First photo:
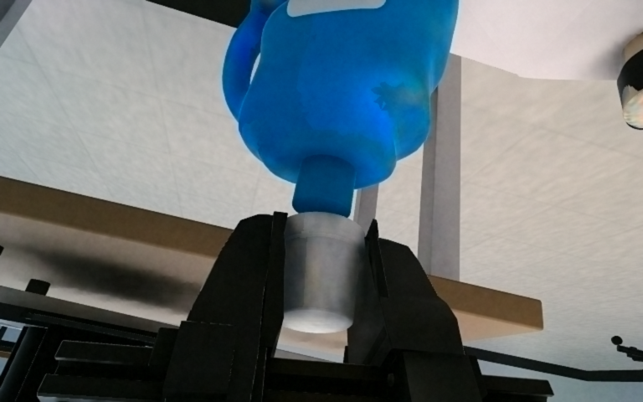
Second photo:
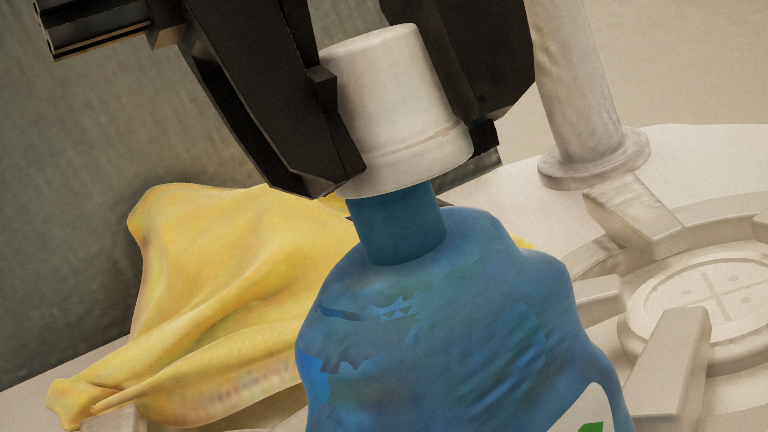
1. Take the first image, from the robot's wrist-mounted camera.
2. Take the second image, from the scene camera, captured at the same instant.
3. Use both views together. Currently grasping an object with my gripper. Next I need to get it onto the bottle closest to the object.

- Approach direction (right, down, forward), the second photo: [0.32, 0.87, 0.38]
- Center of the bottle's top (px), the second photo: [385, 184]
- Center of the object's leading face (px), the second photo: [405, 173]
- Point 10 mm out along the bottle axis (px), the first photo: [314, 247]
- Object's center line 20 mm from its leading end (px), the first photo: [315, 306]

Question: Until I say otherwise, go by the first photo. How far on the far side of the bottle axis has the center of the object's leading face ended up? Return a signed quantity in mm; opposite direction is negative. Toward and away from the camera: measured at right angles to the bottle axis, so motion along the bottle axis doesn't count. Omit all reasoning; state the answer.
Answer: 8.5
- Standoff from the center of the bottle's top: 3.5 mm
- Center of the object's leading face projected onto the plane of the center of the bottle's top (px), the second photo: [411, 191]
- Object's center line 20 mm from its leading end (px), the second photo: [369, 62]

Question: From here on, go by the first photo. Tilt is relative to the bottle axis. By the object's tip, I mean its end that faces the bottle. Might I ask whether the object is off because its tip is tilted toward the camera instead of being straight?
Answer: No

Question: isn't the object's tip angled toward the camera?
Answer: no
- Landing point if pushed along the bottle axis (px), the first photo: [321, 223]
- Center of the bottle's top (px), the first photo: [320, 210]
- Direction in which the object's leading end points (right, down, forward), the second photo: [0.31, 0.93, 0.21]

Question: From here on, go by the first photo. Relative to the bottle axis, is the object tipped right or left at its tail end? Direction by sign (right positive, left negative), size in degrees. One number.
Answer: 5

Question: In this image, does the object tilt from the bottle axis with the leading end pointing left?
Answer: Yes

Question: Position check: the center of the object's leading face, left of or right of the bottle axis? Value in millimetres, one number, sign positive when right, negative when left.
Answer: 0.8

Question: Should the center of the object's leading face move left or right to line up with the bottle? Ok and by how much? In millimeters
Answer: Left, 0.8 mm
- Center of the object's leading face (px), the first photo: [319, 235]
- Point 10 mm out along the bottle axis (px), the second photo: [367, 133]

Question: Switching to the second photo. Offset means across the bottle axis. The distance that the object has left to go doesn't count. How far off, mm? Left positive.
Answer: -3.9 mm

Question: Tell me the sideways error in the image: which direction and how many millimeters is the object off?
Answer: Right, 3.9 mm

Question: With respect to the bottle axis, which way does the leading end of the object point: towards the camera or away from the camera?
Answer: Towards

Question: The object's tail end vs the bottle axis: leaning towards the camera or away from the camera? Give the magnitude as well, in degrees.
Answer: Away, 10°
